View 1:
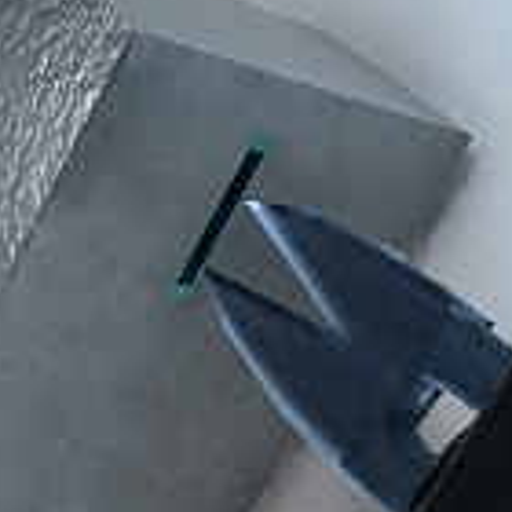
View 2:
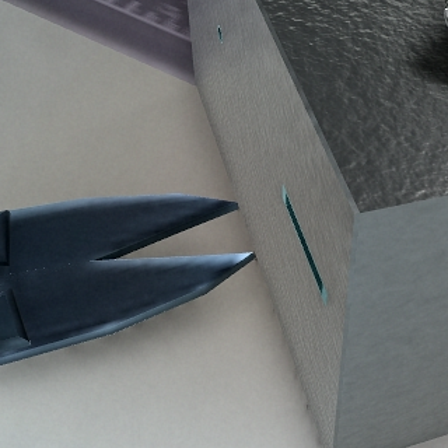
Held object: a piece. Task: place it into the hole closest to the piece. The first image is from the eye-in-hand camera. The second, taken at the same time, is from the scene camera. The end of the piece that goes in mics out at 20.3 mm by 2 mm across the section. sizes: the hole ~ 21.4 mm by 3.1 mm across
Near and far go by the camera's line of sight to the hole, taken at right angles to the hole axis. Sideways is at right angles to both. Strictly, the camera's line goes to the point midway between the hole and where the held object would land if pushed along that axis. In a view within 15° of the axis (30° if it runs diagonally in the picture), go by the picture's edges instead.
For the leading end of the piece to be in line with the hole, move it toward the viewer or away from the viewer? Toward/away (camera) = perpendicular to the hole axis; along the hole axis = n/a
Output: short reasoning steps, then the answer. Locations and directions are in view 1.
View 1: leading end at (227, 233), hole at (219, 219)
View 2: leading end at (246, 230), hole at (303, 242)
Let g be the gap along the axis, d the offset away from view 1's camera, and s the offset downward in view 1
s ≈ 0.7 mm
In view 1 it looks 1.9 mm out along the axis: 0.78 g + 0.62 d = 1.9
In view 2 it looks 8.2 mm out along the axis: 0.98 g + 0.19 d + 0.06 s = 8.2
Solving: g = 10.2 mm, d = -9.8 mm
Final answer: Away
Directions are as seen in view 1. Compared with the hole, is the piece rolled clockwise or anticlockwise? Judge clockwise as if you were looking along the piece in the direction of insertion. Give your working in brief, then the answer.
Across its leading end, its midline runs from (203, 270) to (252, 196)
Matched to the hole, that would run from (206, 270) to (248, 195)
So it's rolled about 7° clockwise
Final answer: Clockwise
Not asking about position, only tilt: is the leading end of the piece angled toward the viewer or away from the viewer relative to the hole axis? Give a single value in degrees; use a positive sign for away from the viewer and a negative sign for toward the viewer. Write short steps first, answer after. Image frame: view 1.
If it were straight, the piece would be seen about 52° from end-on
It's seen about 54° from end-on
Its rear end leans 54 - 52 = 2° away from the viewer, so its leading end points toward the viewer
Final answer: -2
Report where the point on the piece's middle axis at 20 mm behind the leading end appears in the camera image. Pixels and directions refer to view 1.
(331, 325)
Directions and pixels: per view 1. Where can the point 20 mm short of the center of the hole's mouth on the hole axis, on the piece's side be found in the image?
(311, 303)
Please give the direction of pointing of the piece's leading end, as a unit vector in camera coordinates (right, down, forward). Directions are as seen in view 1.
[-0.67, -0.45, 0.59]
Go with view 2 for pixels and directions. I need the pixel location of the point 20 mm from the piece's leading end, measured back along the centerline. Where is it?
(111, 260)
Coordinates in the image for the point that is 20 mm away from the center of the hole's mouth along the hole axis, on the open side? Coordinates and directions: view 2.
(182, 267)
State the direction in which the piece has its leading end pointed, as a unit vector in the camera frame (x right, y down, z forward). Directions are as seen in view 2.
[0.91, -0.23, 0.34]
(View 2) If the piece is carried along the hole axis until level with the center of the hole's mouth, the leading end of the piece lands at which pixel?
(309, 217)
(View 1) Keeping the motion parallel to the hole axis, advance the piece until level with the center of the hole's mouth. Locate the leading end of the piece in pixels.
(181, 190)
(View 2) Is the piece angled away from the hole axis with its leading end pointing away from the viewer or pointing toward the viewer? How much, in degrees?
1° toward
